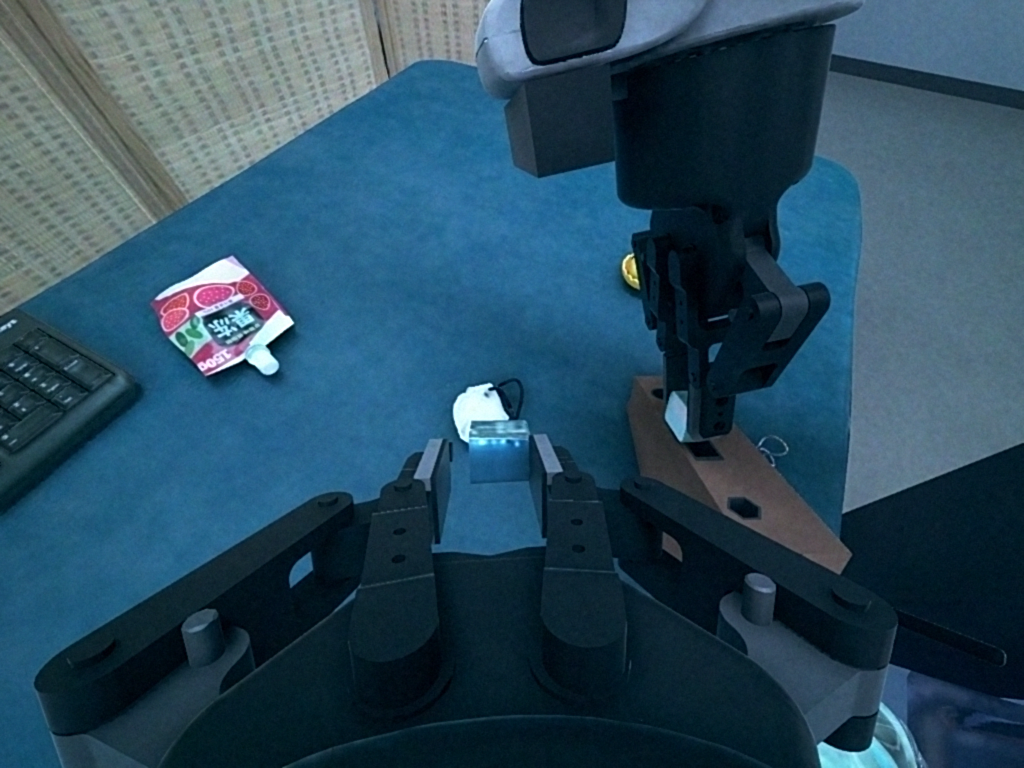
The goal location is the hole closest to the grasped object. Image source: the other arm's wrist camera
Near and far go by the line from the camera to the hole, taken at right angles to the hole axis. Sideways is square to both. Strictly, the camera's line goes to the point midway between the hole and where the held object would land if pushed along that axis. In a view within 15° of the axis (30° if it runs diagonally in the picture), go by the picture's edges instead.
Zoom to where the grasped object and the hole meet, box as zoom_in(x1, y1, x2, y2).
zoom_in(630, 390, 740, 500)
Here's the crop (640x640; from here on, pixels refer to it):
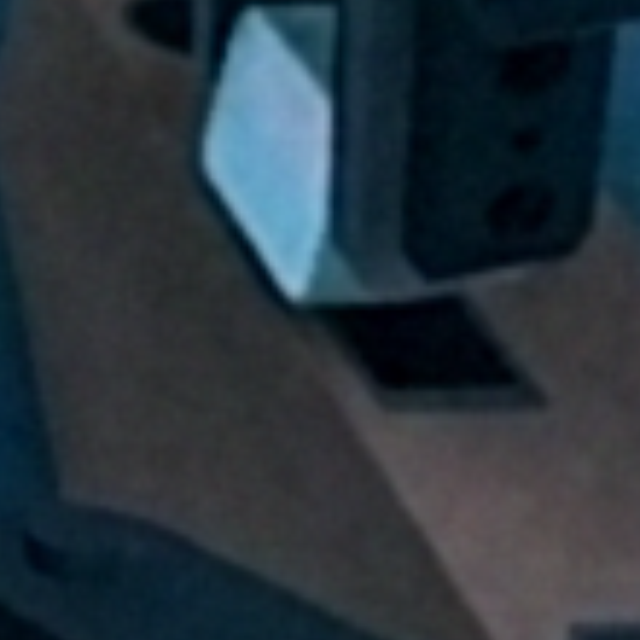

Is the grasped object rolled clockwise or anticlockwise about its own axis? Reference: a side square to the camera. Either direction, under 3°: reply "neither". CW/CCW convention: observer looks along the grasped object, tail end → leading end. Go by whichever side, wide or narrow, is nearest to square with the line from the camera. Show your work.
Across its leading end, its midline runs from [246, 233] to [336, 229]
Square to the camera, that would run from [243, 218] to [340, 244]
So it's rolled about 31° anticlockwise
Answer: Anticlockwise

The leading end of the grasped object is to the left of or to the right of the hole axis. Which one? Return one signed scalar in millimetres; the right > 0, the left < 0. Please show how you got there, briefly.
Leading end at [291, 231], hole at [382, 290]
Gap along the axis ≈ 3.6 mm
Pushed straight in, it lands at [284, 259]
Its miss has a component of 103.1 px to the left
Scale that way ≈ 10.57 px/mm
Offset = 103.1 / 10.57 = 9.8 mm
Answer: -9.8

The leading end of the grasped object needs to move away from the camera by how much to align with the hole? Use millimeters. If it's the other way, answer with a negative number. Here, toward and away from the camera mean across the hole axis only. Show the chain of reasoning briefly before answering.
Leading end at [291, 231], hole at [382, 290]
Gap along the axis ≈ 3.6 mm
Pushed straight in, it lands at [284, 259]
Its miss has a component of 4.5 px further from the camera
Scale that way ≈ 5.28 px/mm
Offset = 4.5 / 5.28 = 0.9 mm
Answer: -0.9

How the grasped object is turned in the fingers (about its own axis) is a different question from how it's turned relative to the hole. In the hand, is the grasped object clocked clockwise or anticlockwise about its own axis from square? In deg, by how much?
1° clockwise

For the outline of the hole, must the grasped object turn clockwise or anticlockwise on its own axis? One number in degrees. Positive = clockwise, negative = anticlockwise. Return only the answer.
1
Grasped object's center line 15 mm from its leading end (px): [322, 112]
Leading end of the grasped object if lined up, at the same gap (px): [390, 262]
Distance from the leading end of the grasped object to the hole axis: 9.8 mm
